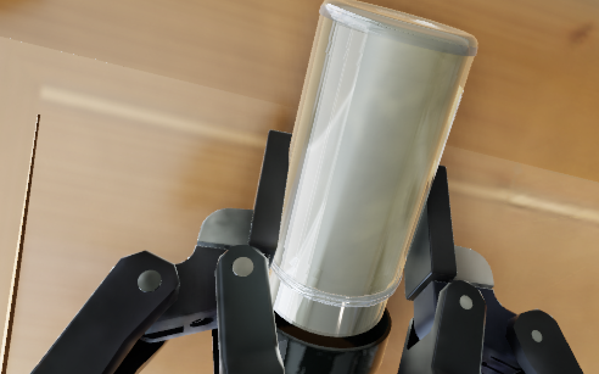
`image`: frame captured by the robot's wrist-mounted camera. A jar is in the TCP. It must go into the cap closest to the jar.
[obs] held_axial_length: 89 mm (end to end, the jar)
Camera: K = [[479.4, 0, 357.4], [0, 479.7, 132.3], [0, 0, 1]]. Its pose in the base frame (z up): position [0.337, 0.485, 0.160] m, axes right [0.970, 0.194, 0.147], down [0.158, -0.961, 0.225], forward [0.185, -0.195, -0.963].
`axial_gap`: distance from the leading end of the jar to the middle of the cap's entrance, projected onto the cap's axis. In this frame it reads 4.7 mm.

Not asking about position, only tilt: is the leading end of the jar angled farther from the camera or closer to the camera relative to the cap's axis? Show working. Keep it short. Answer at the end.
Leading end at (325, 291)
50 mm back along its center line: (364, 149)
If it were straight, that would be at (361, 142)
The difference has a component of 4.4 px closer to the camera
At about 0.67 px/mm, that's 4.4 / 0.67 = 6.6 mm
Its rear end leans asin(6.6 / 50) = 8° that way, so its leading end points farther from the camera
Final answer: farther
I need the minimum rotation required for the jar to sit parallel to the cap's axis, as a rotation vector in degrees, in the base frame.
[-8, 0, 0]
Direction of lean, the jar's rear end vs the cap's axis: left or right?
right
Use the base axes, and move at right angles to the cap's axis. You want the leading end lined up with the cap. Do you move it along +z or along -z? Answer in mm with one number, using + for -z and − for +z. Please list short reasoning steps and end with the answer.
Move right ≈ 0.9 mm, along [0.98, -0.04, 0.21]
Move farther from the camera ≈ -0.3 mm, along [0.21, -0.02, -0.98]
z: 0.9 × 0.21 + -0.3 × -0.98 = 0.5 mm
Final answer: -0.5
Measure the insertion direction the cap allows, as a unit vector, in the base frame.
[-0.04, -1.00, 0.01]
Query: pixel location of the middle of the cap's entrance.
(324, 305)
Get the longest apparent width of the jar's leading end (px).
123
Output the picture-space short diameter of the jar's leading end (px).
78
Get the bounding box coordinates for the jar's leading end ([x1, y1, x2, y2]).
[263, 254, 384, 336]
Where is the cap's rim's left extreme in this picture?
(260, 289)
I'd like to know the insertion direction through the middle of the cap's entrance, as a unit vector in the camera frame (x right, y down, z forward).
[-0.23, 0.96, 0.17]
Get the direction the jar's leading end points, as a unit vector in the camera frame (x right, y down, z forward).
[-0.25, 0.92, 0.30]
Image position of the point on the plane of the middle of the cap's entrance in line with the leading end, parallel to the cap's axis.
(321, 304)
